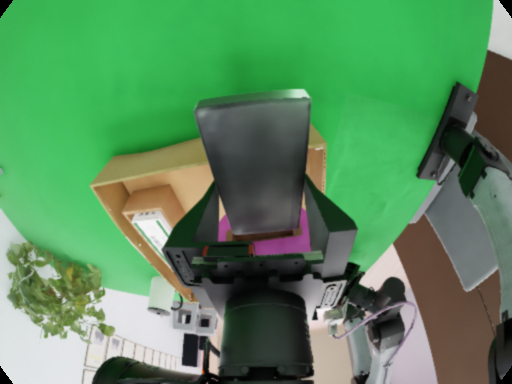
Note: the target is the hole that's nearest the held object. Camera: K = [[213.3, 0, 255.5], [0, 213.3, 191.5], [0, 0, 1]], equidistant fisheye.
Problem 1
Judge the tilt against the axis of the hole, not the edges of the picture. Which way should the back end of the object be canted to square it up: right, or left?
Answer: It should be canted left.

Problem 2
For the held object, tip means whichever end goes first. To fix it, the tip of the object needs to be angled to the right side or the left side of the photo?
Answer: It needs to be angled to the right side.

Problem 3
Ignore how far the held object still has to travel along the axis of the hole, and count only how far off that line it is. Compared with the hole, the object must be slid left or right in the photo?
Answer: Left

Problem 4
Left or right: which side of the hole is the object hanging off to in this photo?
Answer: right

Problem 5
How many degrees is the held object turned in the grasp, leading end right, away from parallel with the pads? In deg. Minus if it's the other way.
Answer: 0

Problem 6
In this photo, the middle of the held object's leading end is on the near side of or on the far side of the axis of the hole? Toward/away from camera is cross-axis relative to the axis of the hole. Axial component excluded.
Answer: Near side

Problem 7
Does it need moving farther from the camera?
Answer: Yes.

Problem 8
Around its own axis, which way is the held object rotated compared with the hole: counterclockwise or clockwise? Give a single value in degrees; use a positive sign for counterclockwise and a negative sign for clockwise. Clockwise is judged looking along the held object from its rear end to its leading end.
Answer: -1

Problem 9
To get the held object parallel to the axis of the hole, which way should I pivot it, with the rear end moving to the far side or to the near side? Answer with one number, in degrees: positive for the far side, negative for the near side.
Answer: 7

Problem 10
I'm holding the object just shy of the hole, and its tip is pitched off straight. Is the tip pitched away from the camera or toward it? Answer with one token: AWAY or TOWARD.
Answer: AWAY

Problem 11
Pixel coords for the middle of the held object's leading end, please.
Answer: (265, 227)

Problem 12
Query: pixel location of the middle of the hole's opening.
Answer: (263, 232)

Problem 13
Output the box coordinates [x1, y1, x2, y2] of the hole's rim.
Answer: [232, 222, 295, 242]

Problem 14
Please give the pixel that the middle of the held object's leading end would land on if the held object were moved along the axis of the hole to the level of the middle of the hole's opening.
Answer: (267, 235)
